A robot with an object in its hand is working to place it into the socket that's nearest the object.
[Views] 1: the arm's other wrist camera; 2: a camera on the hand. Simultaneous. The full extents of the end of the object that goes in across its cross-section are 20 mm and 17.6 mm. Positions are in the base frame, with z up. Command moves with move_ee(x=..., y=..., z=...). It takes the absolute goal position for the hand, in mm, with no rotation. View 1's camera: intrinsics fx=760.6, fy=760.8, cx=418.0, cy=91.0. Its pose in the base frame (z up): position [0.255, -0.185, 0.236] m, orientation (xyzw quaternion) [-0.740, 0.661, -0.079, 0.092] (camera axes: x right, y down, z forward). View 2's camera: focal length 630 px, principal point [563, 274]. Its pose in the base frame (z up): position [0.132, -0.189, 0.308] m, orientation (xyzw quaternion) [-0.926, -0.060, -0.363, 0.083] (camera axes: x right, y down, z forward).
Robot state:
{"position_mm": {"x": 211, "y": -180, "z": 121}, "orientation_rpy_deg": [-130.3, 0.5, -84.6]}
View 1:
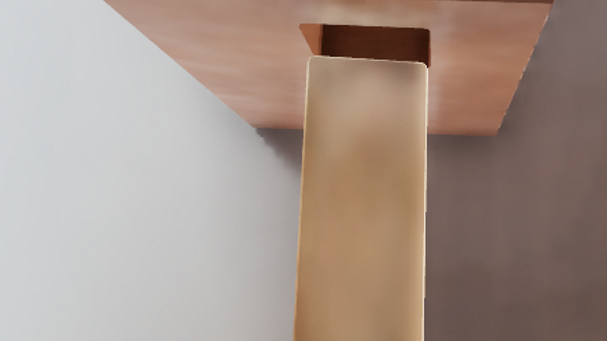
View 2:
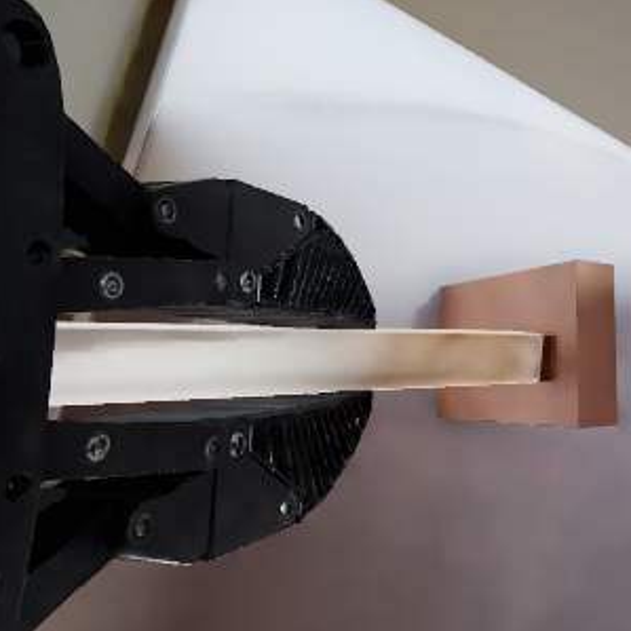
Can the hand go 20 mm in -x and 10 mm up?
move_ee(x=191, y=-180, z=131)
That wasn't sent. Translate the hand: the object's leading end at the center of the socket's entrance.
move_ee(x=214, y=-180, z=123)
